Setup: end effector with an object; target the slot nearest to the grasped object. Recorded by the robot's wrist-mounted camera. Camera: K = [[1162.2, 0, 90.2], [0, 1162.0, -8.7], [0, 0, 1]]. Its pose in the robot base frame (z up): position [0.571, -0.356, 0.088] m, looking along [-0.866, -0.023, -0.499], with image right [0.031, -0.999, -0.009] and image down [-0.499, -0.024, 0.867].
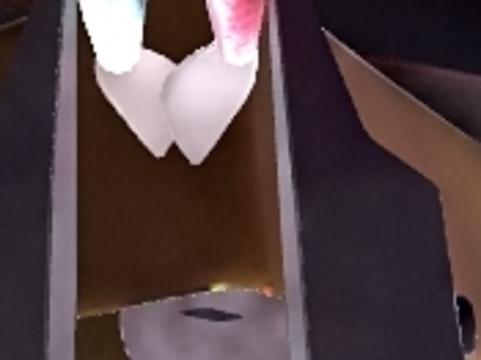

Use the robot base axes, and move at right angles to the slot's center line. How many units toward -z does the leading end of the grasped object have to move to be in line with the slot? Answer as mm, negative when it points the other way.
1
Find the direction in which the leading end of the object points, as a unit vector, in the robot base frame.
[-0.99, -0.12, 0.02]
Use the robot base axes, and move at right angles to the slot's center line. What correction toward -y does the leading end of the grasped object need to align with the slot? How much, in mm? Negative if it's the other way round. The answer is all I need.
2
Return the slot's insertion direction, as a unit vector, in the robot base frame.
[-0.99, -0.15, 0.00]
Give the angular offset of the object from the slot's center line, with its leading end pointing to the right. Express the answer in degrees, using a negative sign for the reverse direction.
-1
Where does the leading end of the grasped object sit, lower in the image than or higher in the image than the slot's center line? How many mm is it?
0 mm
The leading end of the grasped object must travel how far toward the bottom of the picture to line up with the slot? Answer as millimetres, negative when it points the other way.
0
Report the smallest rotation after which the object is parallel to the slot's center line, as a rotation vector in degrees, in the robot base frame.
[0, -1, 1]
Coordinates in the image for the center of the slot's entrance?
(211, 314)
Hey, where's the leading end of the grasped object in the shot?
(177, 160)
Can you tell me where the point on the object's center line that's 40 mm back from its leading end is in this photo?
(168, 31)
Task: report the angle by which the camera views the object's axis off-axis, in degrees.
23°
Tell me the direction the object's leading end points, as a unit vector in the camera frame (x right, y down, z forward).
[0.09, 0.51, 0.85]
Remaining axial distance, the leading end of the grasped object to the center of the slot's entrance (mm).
Can't tell exactly when looking along the axis: about 80 to 107 mm. A look from the side would help.
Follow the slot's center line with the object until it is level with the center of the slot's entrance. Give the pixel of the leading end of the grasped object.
(200, 317)
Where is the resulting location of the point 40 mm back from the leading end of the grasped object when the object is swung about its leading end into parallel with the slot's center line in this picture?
(159, 36)
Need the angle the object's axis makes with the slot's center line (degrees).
2°
